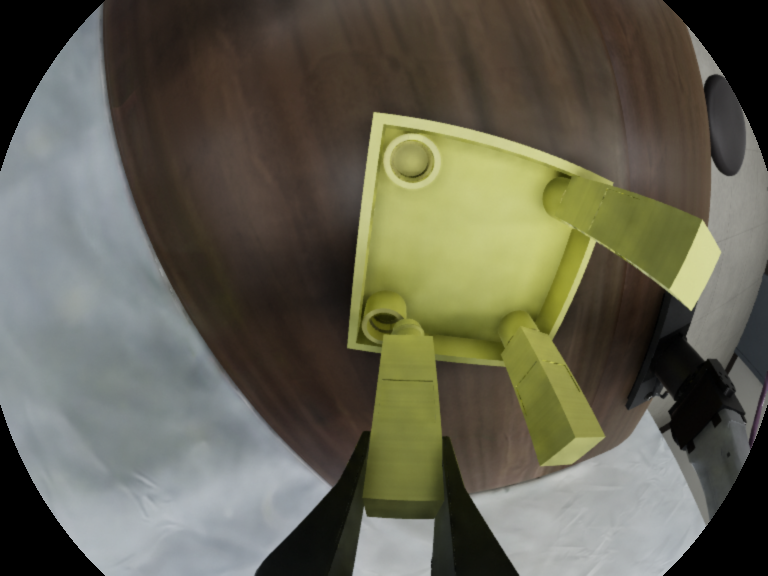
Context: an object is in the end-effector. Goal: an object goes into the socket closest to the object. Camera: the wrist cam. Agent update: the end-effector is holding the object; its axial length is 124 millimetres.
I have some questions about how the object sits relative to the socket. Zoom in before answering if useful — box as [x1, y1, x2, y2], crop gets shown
[340, 300, 480, 440]
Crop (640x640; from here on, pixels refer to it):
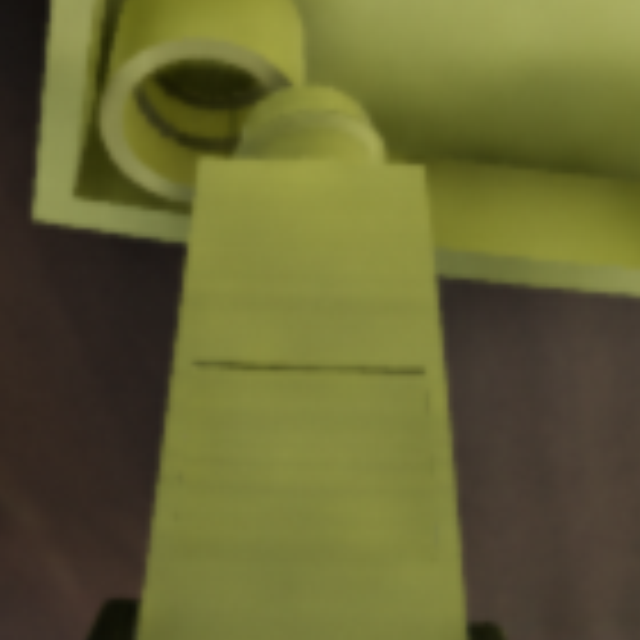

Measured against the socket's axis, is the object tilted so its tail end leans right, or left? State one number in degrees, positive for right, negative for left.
-1

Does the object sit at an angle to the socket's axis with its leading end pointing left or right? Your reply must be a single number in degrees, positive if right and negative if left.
1
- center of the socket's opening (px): (201, 125)
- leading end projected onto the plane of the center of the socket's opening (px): (307, 134)
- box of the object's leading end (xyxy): [241, 82, 373, 188]
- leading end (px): (307, 137)
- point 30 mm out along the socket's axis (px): (188, 254)

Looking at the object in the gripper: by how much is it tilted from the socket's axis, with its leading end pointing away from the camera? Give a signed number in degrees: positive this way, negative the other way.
0

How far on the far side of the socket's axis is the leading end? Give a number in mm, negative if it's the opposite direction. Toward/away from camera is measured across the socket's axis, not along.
1.1

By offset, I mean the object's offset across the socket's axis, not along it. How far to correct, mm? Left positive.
16.4 mm

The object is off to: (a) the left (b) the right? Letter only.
b
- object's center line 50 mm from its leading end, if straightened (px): (310, 376)
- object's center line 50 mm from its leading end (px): (303, 376)
